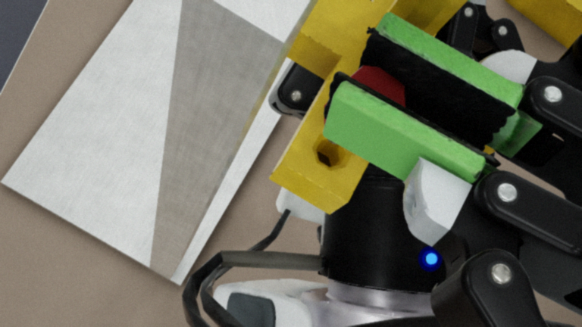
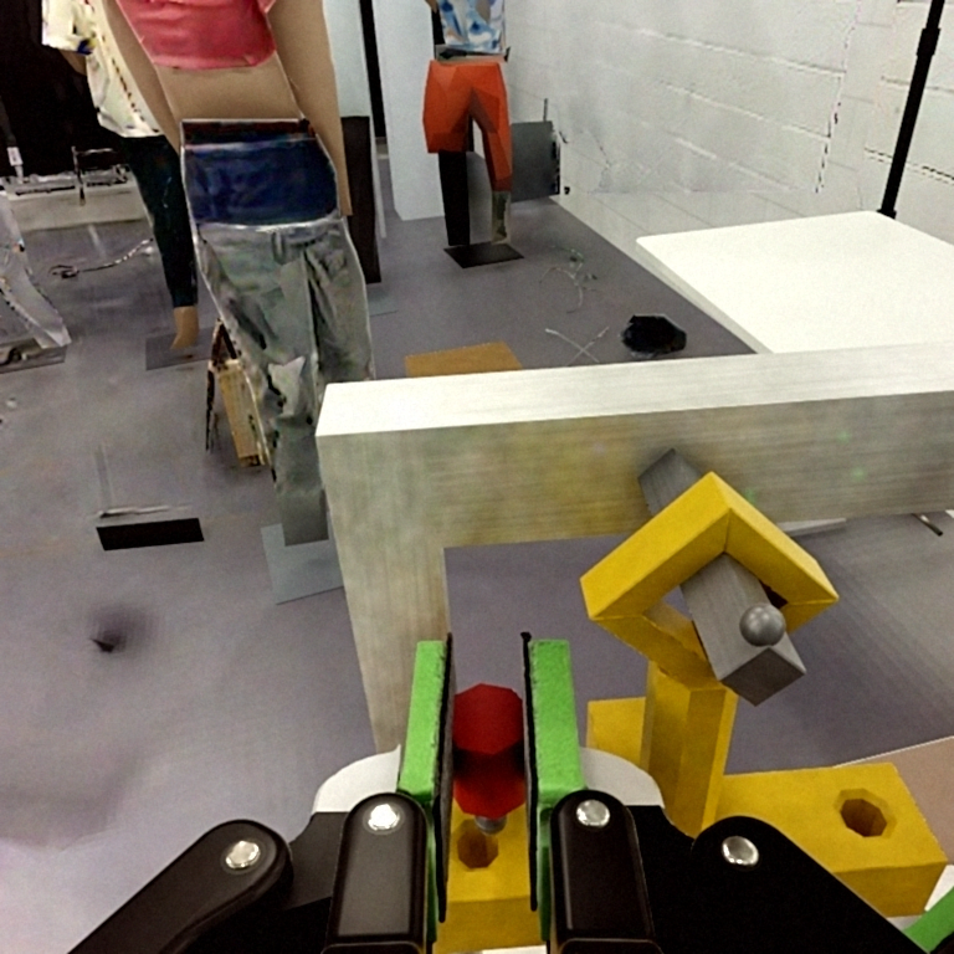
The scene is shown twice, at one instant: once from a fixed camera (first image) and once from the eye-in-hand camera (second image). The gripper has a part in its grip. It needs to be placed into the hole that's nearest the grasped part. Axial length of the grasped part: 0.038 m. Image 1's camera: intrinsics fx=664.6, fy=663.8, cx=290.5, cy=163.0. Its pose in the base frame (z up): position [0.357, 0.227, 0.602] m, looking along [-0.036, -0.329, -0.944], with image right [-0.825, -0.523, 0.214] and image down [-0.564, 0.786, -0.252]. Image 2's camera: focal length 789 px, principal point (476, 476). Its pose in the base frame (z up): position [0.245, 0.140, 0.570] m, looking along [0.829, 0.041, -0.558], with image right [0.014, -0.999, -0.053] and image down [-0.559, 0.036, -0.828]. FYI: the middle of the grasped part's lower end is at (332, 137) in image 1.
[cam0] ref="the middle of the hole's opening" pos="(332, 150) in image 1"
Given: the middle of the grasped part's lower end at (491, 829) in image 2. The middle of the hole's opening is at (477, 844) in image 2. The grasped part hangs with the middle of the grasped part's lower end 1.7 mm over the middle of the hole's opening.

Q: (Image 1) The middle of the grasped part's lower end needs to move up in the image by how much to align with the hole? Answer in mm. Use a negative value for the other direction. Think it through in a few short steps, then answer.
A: Leading end at (332, 137), hole at (332, 150)
Gap along the axis ≈ 1.7 mm
Pushed straight in, it lands at (331, 139)
Its miss has a component of 11.9 px up in the image
Scale that way ≈ 3.07 px/mm
Offset = 11.9 / 3.07 = 3.9 mm
Answer: -3.9
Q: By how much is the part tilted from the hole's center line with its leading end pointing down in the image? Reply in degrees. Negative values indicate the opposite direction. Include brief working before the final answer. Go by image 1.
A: Leading end at (332, 137)
10 mm back along its center line: (342, 127)
If it were straight, that would be at (341, 127)
The difference has a component of 0.1 px up in the image
At about 3.22 px/mm, that's 0.1 / 3.22 = 0.0 mm
Its rear end leans asin(0.0 / 10) = 0° that way
Answer: 0
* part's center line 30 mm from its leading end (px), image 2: (487, 742)
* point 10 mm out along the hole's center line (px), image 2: (474, 816)
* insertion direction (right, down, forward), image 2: [0.05, 0.83, 0.56]
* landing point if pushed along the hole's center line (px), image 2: (491, 834)
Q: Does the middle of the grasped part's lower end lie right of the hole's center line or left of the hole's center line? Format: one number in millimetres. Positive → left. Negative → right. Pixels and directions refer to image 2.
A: -3.3
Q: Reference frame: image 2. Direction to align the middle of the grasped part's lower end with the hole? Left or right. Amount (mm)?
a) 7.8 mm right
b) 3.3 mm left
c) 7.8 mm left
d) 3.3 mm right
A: b
